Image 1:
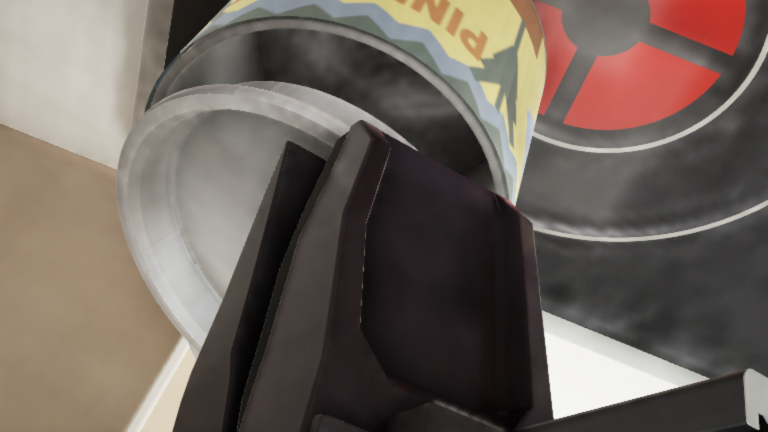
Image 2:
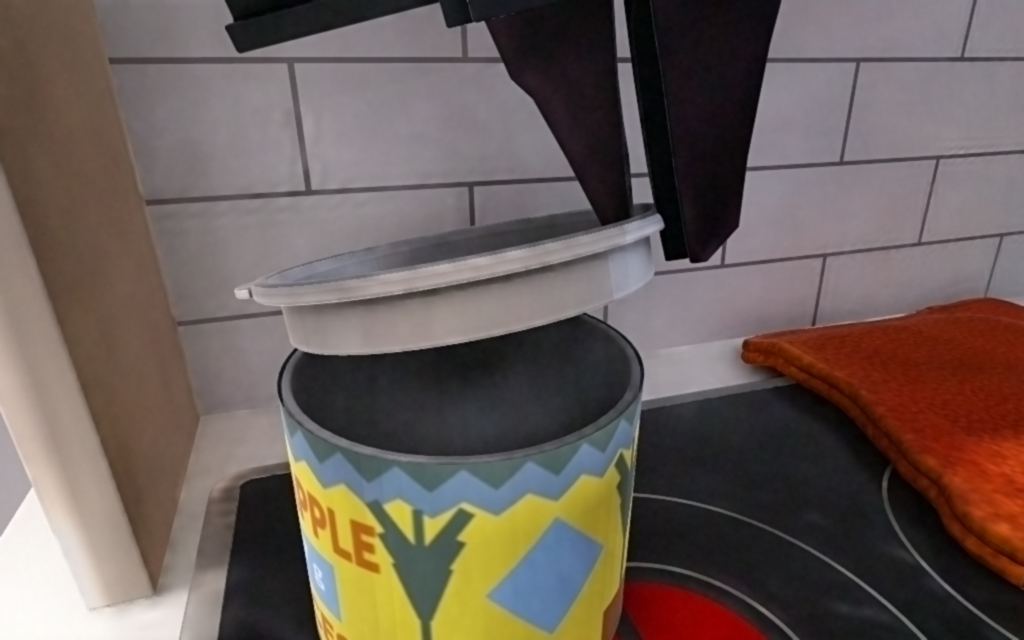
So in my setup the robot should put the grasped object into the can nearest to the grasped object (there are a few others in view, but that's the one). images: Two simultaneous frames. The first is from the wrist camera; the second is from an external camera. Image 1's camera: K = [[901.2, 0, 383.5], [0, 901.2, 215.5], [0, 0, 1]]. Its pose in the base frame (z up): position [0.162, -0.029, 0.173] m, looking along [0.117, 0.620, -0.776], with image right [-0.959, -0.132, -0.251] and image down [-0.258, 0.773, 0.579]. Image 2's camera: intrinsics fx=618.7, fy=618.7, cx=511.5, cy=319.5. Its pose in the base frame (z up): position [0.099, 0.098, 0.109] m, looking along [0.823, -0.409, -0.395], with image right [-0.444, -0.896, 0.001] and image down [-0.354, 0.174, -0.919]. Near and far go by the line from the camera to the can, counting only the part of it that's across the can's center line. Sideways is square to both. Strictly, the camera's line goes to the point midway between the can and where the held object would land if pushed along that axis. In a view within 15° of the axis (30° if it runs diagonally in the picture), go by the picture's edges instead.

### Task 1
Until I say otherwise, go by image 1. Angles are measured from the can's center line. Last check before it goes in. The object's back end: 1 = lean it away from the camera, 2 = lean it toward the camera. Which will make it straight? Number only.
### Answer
2
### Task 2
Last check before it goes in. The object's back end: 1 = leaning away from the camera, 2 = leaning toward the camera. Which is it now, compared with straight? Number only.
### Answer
1
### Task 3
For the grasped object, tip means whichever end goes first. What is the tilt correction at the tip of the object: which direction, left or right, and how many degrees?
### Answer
Left, 13°
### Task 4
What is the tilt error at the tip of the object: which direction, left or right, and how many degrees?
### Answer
Right, 13°
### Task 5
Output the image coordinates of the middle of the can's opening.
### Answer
(318, 196)
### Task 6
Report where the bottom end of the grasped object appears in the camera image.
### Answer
(324, 251)
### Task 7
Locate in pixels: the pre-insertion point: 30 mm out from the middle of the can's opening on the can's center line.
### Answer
(251, 317)
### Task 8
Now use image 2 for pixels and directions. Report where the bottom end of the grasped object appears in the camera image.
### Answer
(474, 299)
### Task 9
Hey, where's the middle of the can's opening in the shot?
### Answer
(464, 357)
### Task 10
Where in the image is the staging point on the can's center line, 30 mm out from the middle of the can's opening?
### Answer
(458, 188)
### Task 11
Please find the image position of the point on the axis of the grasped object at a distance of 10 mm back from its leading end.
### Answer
(462, 239)
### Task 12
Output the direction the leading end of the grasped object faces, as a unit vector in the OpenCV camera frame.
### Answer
[0.18, 0.96, 0.21]
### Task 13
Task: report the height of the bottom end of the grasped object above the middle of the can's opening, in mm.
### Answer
13 mm
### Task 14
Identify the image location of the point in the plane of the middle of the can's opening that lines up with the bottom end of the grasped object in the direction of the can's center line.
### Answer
(475, 369)
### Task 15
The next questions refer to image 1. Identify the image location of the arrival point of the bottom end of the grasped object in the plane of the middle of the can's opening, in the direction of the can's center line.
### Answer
(348, 203)
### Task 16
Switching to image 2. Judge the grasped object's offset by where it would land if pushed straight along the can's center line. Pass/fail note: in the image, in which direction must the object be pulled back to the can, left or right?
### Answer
Left
